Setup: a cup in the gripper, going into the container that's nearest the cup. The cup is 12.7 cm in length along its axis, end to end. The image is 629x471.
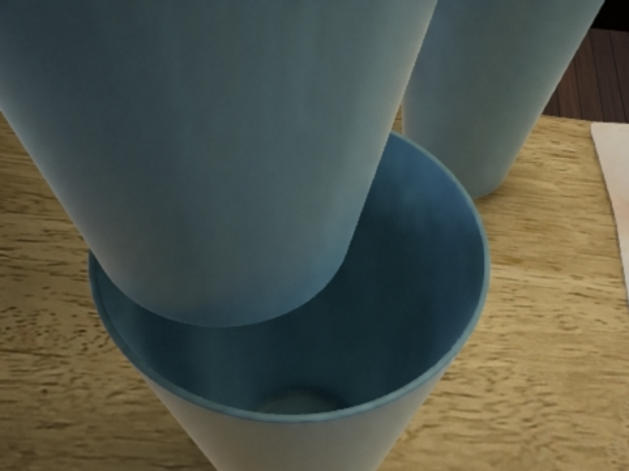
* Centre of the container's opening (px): (297, 240)
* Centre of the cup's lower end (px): (227, 228)
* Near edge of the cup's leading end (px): (231, 330)
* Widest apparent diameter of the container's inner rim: 387 px
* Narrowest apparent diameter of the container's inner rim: 303 px
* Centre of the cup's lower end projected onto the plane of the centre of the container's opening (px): (228, 237)
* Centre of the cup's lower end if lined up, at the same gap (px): (297, 231)
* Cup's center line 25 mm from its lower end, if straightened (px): (215, 142)
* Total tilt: 1°
